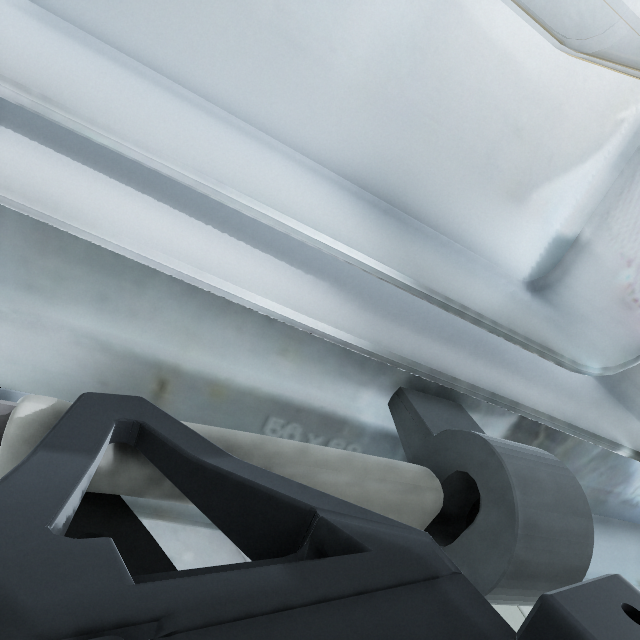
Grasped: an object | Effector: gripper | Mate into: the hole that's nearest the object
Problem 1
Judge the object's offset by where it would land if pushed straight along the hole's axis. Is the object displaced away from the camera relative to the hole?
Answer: Yes
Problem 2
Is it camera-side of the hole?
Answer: No.
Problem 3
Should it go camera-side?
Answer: Yes.
